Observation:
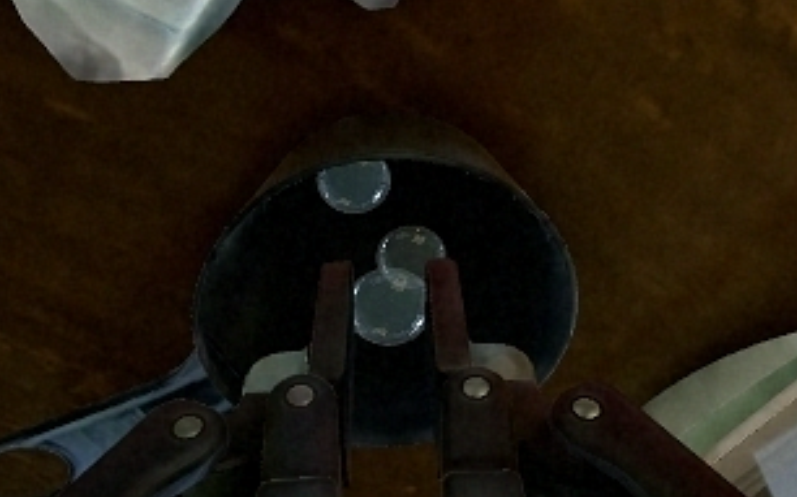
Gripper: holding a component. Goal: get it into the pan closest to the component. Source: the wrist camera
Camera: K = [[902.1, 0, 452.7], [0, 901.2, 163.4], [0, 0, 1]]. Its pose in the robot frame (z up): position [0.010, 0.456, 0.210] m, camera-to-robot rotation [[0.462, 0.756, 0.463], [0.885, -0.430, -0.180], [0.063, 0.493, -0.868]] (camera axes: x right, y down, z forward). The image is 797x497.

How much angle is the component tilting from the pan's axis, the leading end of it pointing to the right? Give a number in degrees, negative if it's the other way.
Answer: 0
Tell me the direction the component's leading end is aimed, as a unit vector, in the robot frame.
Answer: [0.03, -0.02, -1.00]
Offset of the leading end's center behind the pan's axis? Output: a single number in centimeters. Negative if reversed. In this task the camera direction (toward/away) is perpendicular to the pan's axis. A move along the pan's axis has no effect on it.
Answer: -1.01
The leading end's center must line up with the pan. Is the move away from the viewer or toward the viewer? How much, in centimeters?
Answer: 1.01 cm away
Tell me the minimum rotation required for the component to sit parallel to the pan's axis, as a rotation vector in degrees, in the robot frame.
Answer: [1, 2, 0]
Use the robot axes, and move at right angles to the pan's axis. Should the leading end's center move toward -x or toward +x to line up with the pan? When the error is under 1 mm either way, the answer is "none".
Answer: +x
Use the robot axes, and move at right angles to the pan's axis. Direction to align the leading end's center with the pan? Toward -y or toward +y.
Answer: -y
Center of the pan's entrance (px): (386, 316)
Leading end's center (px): (389, 297)
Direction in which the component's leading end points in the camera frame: [-0.07, -0.46, 0.88]
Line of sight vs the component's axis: 36°
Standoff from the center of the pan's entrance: 0.60 cm
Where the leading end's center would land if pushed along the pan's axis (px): (389, 281)
